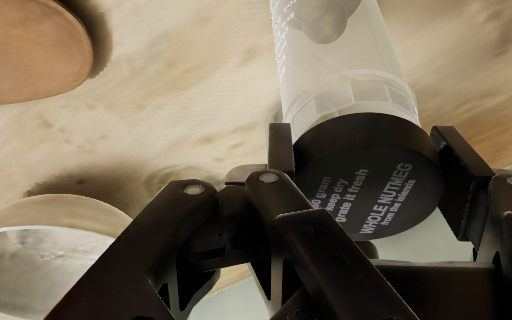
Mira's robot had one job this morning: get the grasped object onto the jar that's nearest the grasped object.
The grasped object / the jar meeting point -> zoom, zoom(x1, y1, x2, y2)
zoom(260, 10, 510, 260)
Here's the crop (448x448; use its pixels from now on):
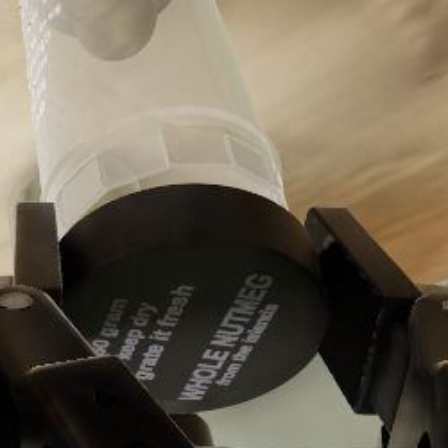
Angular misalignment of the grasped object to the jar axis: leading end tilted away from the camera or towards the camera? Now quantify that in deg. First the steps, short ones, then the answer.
Leading end at (177,282)
10 mm back along its center line: (183,323)
If it were straight, that would be at (189,324)
The difference has a component of 2.2 px towards the camera
At about 3.14 px/mm, that's 2.2 / 3.14 = 0.7 mm
Its tail end leans asin(0.7 / 10) = 4° that way, so its leading end points away from the camera
Answer: Away, 4°
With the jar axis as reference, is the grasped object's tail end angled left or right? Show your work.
Leading end at (177,282)
10 mm back along its center line: (183,323)
If it were straight, that would be at (189,324)
The difference has a component of 5.5 px left
At about 5.64 px/mm, that's 5.5 / 5.64 = 1.0 mm
Its tail end leans asin(1.0 / 10) = 6° that way, so its leading end points right
Answer: Left
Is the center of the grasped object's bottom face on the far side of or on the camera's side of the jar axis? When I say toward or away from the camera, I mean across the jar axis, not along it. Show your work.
Leading end at (177,282), jar at (171,250)
Gap along the axis ≈ 2.9 mm
Pushed straight on, it lands at (174,270)
Its miss has a component of 20.5 px away from the camera
Scale that way ≈ 3.32 px/mm
Offset = 20.5 / 3.32 = 6.2 mm
Answer: Far side
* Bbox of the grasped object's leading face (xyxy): [44, 181, 316, 361]
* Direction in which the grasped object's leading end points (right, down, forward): [0.04, -0.74, 0.67]
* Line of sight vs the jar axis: 51°
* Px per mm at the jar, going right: 5.5
